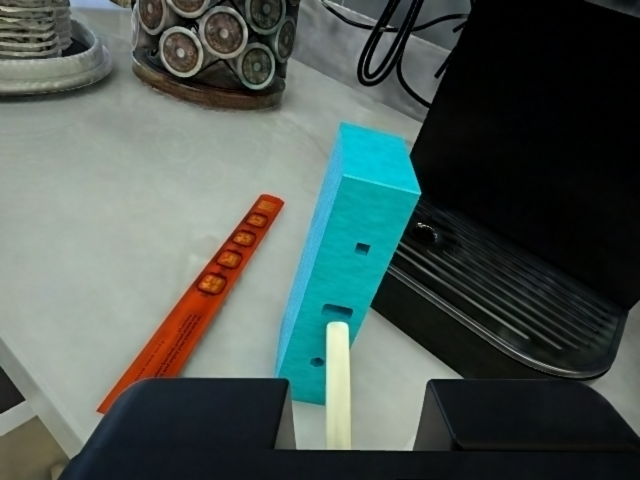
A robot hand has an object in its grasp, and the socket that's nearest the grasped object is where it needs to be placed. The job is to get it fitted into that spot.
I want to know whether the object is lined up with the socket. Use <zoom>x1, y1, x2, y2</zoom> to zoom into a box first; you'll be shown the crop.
<zoom>280, 290, 390, 400</zoom>
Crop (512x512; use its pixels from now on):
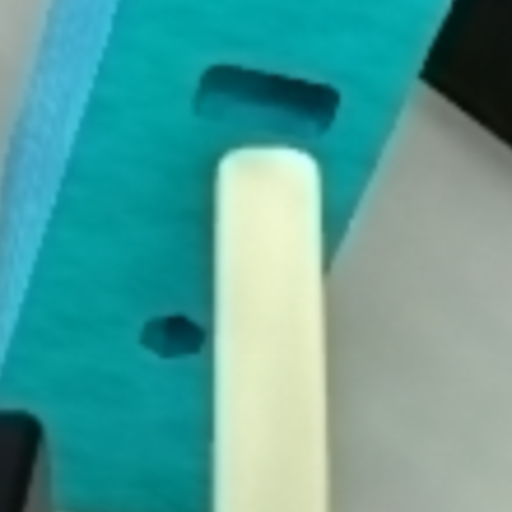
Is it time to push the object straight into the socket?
No. Swing the object's back end 18° nearer to the camera, pivoting on its leading end. Roll it 14° clockwise, as seen from its back end. Then guide it straight in.
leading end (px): [267, 152]
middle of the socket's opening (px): [265, 102]
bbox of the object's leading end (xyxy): [218, 143, 316, 161]
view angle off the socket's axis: 45°
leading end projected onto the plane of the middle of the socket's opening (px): [267, 99]
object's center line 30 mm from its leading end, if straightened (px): [270, 434]
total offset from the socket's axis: 0.4 mm
